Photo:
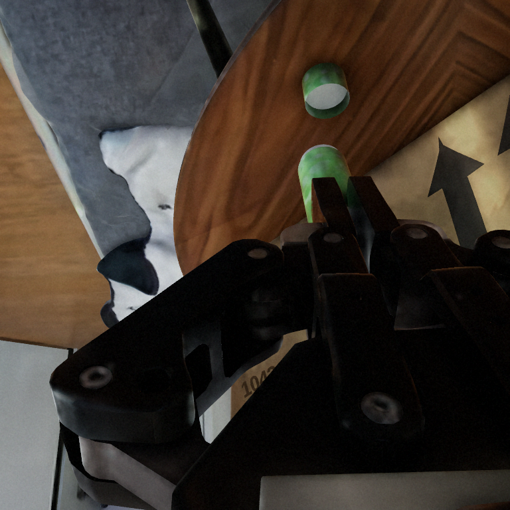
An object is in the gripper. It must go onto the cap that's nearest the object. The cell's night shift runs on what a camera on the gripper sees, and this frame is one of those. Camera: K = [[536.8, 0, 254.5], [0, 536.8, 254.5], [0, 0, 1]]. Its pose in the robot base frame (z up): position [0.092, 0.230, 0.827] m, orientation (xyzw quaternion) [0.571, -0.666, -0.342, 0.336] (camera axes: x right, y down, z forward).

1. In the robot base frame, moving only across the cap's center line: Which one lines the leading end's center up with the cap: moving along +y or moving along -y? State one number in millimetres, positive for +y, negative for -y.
-6.7
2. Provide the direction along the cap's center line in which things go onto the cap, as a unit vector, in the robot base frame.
[0.00, 0.00, -1.00]
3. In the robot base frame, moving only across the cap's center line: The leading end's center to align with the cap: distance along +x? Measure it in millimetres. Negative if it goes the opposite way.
0.6
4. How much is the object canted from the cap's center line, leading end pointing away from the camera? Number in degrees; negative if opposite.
18
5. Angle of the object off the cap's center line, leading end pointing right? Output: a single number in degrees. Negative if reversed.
-4
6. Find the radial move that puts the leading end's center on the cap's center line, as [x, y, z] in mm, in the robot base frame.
[0.6, -6.7, 0.0]
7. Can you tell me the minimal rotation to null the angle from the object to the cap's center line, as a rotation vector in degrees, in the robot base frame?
[-2, -18, 0]
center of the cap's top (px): (326, 93)
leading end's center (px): (320, 162)
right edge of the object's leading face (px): (341, 157)
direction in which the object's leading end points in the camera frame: [-0.05, -0.63, 0.78]
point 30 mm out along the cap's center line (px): (336, 147)
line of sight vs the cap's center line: 42°
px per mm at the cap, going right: 2.5
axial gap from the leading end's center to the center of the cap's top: 36.1 mm
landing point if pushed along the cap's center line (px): (309, 97)
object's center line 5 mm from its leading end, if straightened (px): (322, 172)
